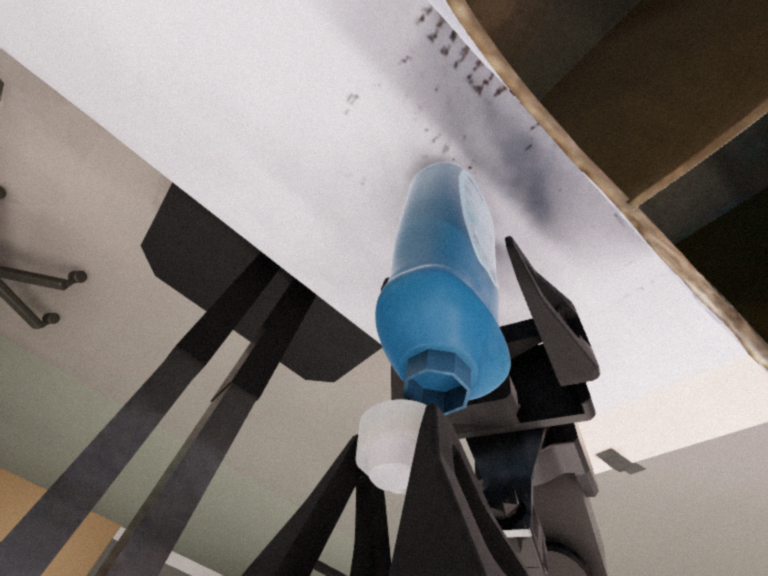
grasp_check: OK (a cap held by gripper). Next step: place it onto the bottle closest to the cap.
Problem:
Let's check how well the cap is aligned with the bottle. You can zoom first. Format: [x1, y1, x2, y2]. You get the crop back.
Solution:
[280, 300, 520, 540]
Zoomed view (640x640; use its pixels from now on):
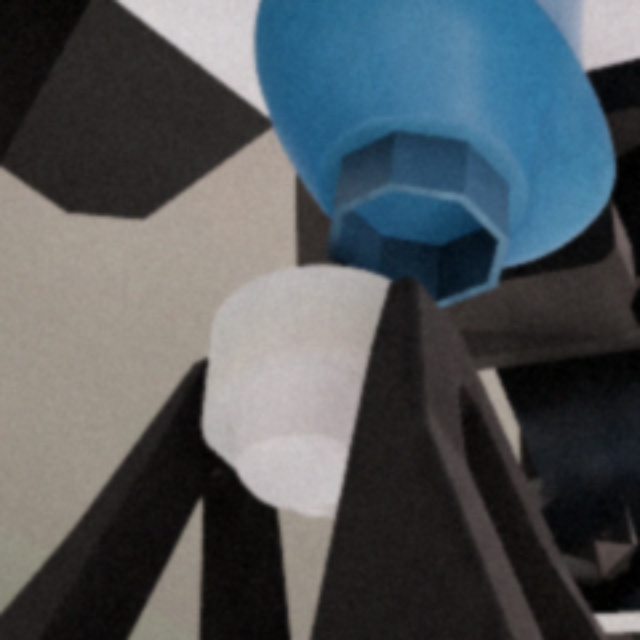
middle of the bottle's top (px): (415, 248)
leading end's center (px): (321, 337)
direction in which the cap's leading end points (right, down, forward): [0.01, -0.56, 0.83]
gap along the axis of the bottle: 8.6 mm
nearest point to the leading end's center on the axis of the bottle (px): (411, 298)
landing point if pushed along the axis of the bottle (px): (329, 288)
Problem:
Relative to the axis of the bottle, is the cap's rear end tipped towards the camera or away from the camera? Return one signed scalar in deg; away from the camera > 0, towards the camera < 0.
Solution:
-0.7
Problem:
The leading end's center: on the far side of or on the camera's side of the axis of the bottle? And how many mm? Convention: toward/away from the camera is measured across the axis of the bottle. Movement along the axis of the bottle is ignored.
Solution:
11.9 mm to the far side
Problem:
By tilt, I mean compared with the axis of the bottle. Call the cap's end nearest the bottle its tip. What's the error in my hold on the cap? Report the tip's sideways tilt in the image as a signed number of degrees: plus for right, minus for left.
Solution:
-9.4°
